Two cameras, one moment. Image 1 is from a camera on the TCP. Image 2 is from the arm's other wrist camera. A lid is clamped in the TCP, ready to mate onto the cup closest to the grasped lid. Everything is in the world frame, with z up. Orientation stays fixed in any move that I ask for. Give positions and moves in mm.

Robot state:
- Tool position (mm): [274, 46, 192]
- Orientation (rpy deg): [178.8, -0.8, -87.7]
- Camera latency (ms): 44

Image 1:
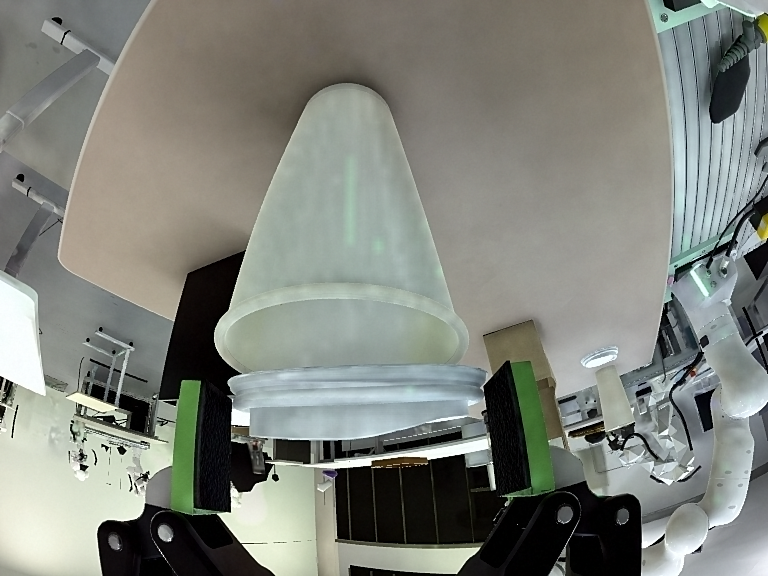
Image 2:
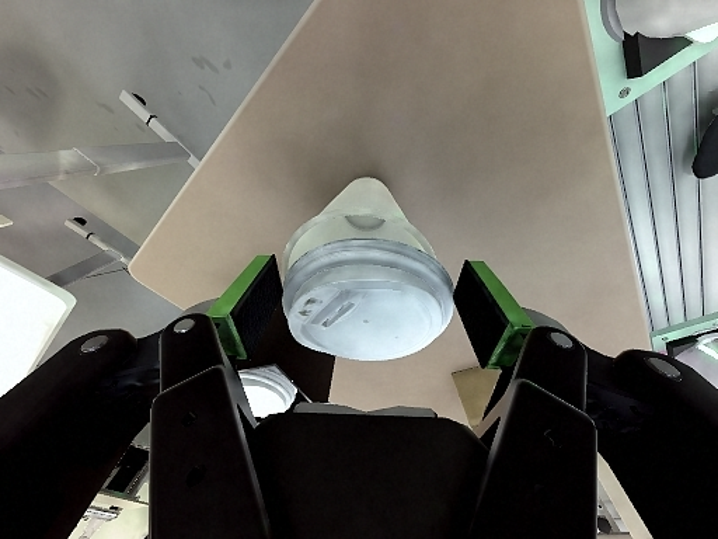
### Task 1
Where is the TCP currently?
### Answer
[274, 46, 192]
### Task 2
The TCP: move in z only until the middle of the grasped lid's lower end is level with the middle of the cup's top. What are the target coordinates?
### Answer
[274, 46, 184]
